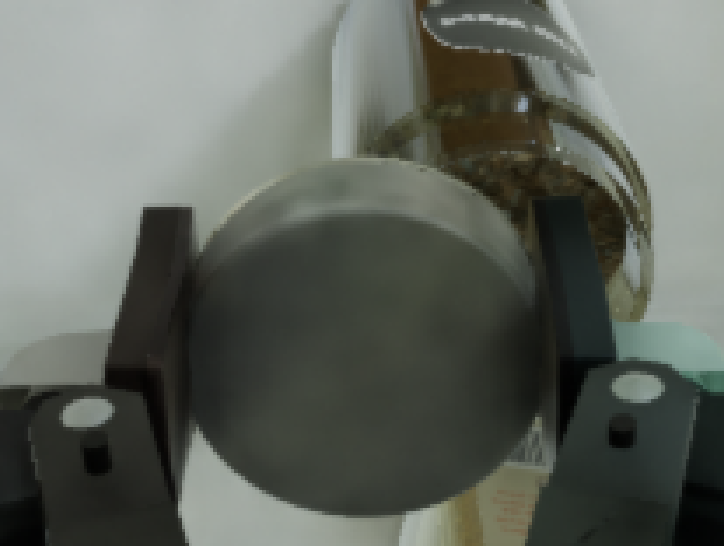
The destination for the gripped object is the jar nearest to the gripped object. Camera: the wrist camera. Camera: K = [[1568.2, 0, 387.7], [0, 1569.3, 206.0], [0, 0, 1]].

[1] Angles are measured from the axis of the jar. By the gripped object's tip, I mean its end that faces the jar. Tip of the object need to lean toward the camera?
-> No
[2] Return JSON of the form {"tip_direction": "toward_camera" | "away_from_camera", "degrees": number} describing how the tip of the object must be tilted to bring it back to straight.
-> {"tip_direction": "away_from_camera", "degrees": 2}
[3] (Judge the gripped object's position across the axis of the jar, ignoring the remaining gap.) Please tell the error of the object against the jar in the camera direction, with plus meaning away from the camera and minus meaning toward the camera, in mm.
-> +1 mm
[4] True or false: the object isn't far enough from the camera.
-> False
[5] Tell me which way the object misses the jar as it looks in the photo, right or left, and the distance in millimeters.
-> Left, 18 millimeters
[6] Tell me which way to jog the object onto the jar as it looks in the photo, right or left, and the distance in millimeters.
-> Right, 18 millimeters
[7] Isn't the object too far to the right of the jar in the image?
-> No
